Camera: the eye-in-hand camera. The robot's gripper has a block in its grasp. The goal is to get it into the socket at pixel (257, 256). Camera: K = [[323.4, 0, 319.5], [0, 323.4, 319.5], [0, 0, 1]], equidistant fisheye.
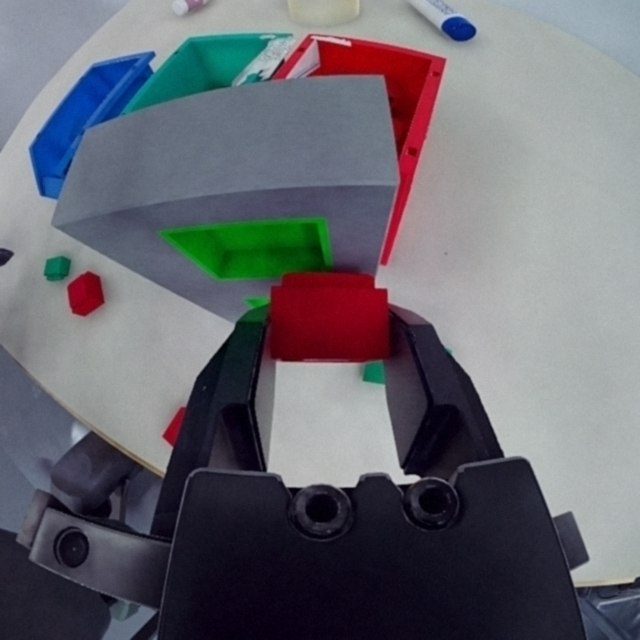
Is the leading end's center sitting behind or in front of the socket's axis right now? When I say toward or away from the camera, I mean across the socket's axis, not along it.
behind

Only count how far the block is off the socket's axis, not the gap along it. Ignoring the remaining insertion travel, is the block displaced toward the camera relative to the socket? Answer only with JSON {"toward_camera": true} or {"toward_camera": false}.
{"toward_camera": false}

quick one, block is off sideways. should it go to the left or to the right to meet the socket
to the left

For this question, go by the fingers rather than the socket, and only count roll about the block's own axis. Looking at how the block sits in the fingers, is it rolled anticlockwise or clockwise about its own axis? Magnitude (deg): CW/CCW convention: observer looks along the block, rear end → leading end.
1° clockwise

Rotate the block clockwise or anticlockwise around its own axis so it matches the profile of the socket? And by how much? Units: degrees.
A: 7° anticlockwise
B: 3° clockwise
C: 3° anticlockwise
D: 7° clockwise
A

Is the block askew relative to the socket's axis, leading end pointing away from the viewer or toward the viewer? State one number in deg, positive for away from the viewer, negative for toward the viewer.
-1
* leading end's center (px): [326, 285]
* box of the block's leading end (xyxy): [280, 271, 377, 296]
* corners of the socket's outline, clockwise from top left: [167, 234], [316, 222], [327, 275], [220, 278]
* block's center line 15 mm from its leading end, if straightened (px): [326, 333]
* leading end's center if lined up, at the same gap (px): [256, 270]
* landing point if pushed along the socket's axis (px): [326, 272]
